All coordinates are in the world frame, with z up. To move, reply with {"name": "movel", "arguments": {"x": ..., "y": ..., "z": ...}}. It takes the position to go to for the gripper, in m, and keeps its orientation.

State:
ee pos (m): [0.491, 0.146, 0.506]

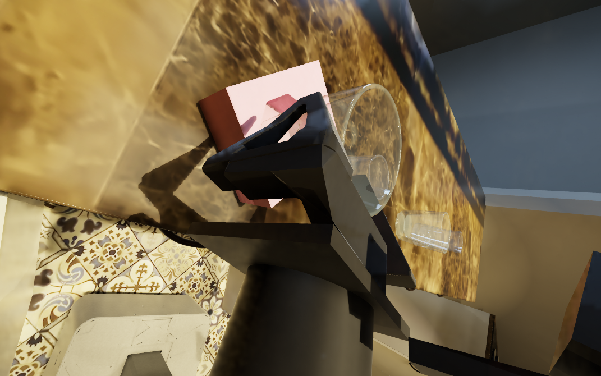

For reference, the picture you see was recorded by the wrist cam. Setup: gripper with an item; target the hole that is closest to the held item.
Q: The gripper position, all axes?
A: [0.491, 0.146, 0.506]
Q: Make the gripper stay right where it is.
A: {"name": "movel", "arguments": {"x": 0.491, "y": 0.146, "z": 0.506}}
